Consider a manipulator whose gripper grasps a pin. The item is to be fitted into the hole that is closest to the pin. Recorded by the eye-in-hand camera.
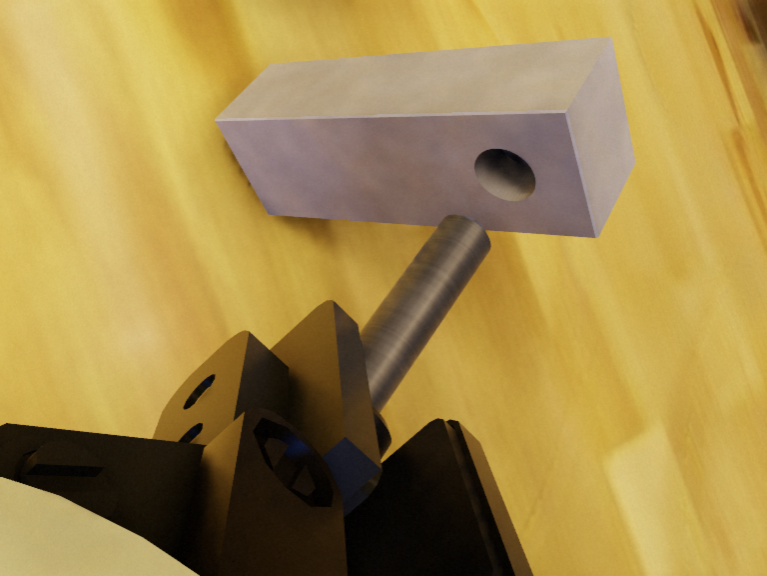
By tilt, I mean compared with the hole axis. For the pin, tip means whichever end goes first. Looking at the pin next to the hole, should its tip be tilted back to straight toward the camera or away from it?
Its tip should be tilted back away from the camera.
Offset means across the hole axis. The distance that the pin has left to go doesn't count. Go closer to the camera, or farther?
Farther.
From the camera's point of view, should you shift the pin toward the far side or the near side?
The far side
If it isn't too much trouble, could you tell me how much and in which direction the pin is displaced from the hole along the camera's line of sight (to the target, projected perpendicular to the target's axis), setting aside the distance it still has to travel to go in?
3.6 mm toward the camera
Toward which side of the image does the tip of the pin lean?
Right
